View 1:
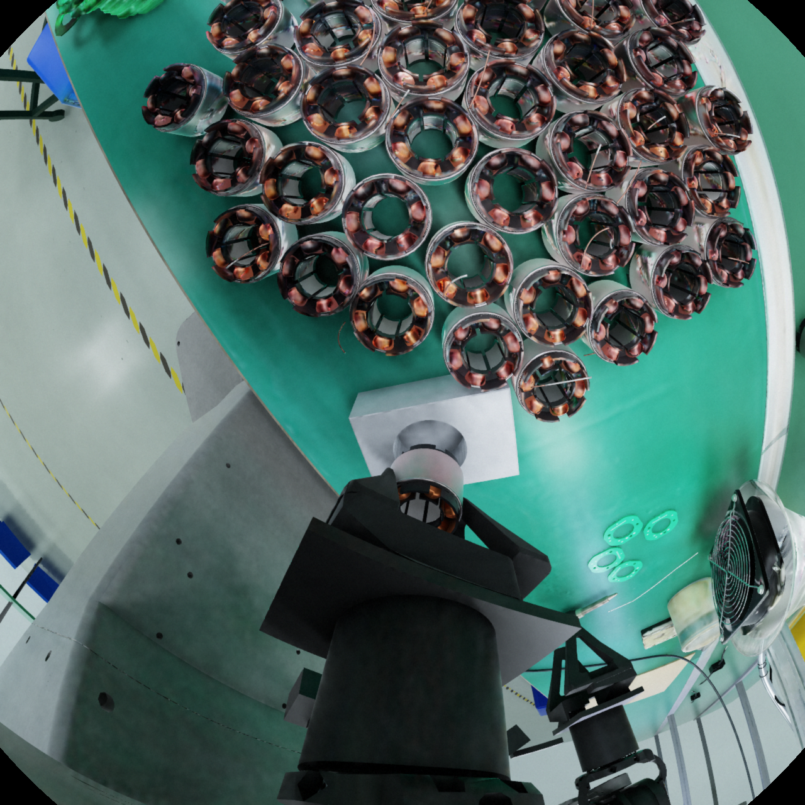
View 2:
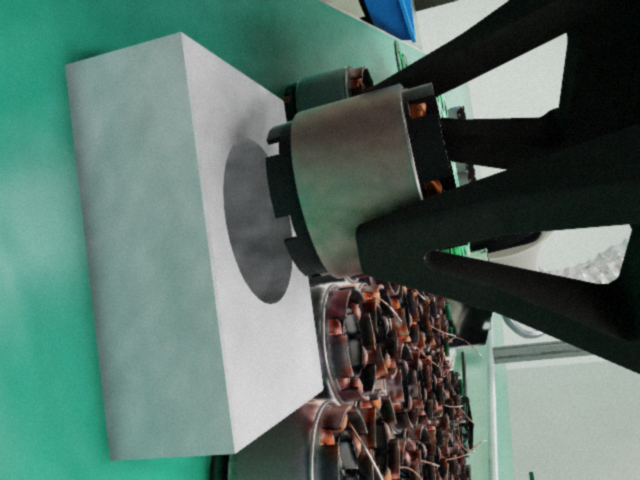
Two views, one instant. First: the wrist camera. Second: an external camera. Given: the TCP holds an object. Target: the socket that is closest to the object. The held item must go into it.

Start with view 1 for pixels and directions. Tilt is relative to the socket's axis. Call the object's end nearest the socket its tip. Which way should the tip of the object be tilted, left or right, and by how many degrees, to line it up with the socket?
Left, 4 degrees
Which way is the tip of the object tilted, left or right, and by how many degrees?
Right, 4 degrees
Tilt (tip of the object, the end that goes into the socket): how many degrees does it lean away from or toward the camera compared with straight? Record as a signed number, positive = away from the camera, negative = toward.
2°
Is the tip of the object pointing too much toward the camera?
No
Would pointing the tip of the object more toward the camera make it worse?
No
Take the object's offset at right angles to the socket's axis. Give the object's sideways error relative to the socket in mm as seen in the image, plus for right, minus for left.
-1.3 mm
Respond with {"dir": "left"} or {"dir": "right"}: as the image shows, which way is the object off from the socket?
{"dir": "left"}
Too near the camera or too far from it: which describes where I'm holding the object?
Too far from it.
